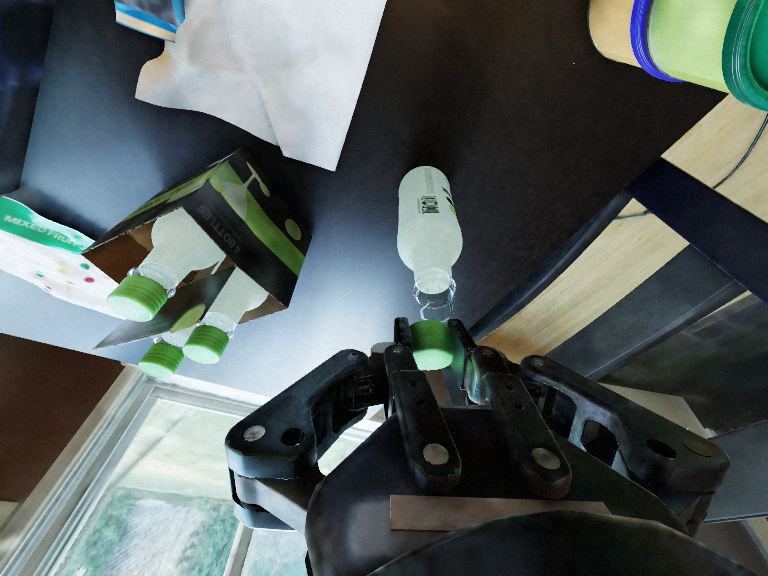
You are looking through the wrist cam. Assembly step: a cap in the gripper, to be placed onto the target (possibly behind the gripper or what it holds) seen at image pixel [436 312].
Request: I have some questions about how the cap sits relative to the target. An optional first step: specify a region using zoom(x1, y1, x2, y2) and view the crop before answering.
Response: zoom(390, 290, 490, 390)
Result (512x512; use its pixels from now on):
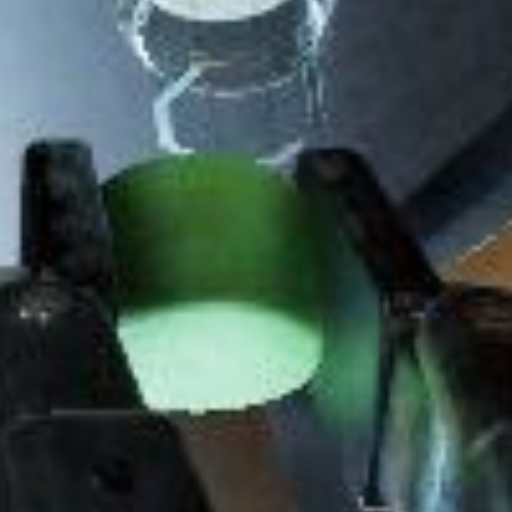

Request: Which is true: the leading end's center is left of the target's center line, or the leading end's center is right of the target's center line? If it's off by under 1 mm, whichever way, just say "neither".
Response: Left

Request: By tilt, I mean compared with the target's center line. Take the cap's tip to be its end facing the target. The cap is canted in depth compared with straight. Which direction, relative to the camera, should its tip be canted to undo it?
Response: Away from the camera

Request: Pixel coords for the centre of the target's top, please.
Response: [239, 115]

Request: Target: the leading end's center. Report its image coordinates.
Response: [192, 214]

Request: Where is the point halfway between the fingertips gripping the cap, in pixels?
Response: [186, 224]

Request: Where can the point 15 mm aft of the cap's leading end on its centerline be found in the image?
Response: [203, 339]

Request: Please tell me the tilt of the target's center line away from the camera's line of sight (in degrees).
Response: 49°

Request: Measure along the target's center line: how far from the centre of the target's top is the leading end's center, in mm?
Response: 13.9 mm

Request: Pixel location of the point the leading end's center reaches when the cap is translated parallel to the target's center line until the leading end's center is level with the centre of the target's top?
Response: [185, 119]
